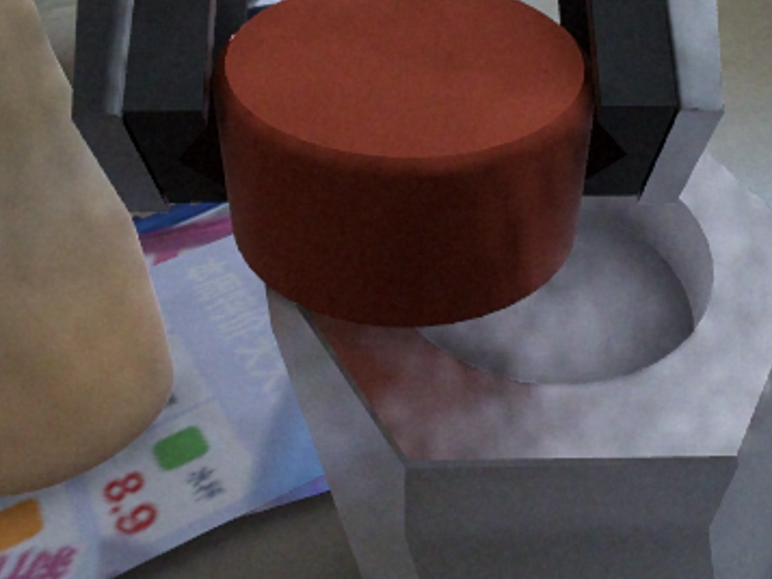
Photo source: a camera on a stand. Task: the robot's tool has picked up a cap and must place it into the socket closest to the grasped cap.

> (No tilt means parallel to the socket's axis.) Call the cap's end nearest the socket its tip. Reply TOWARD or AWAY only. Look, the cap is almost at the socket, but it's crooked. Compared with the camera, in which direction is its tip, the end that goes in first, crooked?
TOWARD
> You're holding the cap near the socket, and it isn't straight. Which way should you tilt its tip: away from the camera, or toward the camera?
away
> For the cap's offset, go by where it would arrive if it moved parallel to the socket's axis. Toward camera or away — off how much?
6.8 mm toward the camera.
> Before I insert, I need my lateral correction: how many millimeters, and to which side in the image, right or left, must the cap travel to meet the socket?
17.7 mm, right
